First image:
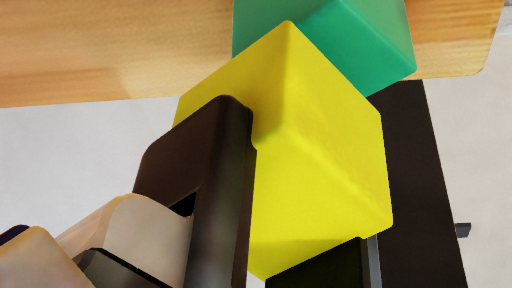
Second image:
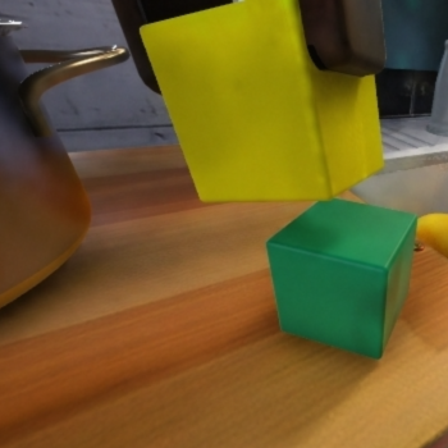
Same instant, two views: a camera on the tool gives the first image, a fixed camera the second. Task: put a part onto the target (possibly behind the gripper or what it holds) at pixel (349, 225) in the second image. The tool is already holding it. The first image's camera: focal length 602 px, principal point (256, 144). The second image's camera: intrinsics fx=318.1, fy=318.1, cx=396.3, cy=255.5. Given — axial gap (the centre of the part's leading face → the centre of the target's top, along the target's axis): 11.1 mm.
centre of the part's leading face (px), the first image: (279, 104)
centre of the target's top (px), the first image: (324, 70)
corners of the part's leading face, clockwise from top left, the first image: (177, 96), (288, 15), (382, 112), (272, 174)
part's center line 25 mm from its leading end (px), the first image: (273, 198)
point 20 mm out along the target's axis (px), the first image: (331, 147)
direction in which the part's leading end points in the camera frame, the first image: [0.07, -0.69, 0.72]
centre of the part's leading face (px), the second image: (303, 184)
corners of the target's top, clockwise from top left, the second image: (263, 240), (324, 194), (418, 213), (386, 270)
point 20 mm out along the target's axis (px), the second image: (349, 143)
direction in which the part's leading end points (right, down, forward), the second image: [0.10, 0.90, 0.42]
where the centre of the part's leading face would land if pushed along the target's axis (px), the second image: (307, 228)
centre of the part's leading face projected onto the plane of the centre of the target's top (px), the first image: (278, 62)
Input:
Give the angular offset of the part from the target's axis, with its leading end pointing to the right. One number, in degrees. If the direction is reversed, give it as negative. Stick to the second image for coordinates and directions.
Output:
+8
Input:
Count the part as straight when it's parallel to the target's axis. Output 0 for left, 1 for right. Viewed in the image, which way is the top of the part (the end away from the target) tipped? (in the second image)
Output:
0
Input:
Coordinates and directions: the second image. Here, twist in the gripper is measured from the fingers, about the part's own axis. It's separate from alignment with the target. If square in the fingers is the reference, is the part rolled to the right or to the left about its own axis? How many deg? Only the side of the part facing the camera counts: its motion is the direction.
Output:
left, 1 degree
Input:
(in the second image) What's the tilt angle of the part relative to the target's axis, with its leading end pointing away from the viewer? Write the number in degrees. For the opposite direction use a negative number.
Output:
-10
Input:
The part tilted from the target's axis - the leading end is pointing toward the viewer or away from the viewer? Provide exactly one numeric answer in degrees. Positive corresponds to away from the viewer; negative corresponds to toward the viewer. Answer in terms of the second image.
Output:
-10
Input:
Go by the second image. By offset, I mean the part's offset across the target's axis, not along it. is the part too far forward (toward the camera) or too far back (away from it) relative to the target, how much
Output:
too far forward, 1.0 mm
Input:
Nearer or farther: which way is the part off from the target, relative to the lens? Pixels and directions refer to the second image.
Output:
Nearer
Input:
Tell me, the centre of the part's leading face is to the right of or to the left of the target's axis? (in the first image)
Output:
left
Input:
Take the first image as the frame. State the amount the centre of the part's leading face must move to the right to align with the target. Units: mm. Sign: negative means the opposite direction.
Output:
+9.7
